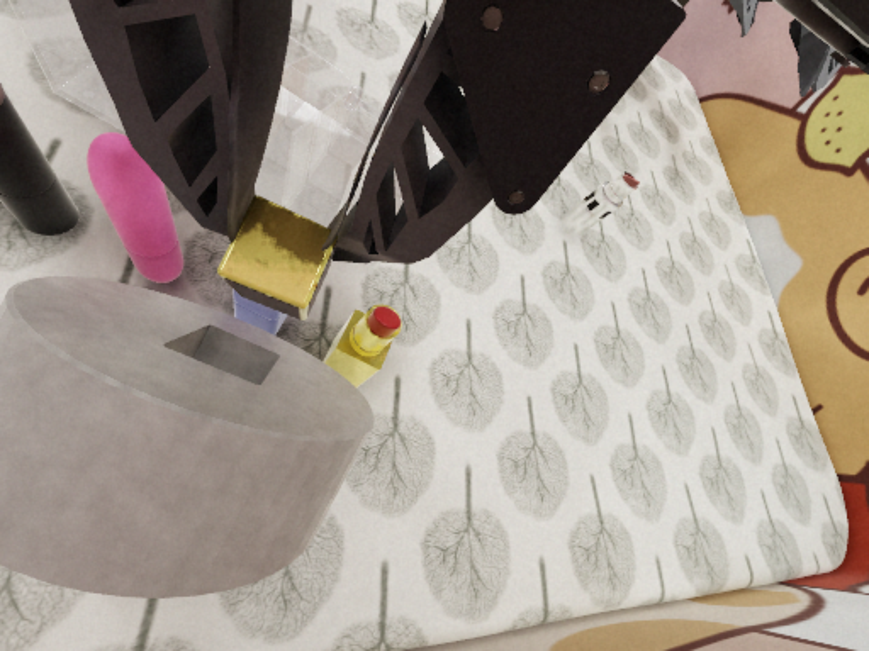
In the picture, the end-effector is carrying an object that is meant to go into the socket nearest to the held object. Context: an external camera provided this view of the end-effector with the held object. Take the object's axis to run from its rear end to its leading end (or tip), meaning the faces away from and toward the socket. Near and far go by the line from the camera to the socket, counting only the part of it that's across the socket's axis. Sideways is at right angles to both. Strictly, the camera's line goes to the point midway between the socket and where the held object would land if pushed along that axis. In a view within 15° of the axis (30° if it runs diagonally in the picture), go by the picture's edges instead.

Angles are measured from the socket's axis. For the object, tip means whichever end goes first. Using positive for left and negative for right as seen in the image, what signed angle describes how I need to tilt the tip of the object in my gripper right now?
2°

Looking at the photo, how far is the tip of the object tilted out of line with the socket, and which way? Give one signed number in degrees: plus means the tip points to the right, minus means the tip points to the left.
2°

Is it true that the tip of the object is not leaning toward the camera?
No

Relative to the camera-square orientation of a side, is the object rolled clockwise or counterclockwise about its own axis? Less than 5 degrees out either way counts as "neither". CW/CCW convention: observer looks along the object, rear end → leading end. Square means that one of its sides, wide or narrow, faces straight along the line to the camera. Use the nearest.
Clockwise

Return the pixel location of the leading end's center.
[267, 302]

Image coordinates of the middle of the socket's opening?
[232, 351]

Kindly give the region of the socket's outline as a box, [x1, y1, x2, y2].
[160, 324, 280, 386]

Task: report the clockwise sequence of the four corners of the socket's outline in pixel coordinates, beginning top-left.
[160, 345], [210, 324], [280, 355], [260, 386]

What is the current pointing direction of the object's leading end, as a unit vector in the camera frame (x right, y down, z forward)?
[-0.34, 0.92, -0.19]

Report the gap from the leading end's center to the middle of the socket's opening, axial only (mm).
16.3 mm

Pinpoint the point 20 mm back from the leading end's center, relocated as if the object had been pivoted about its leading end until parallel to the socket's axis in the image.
[301, 237]

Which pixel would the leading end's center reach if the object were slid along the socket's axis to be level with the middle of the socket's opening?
[240, 354]
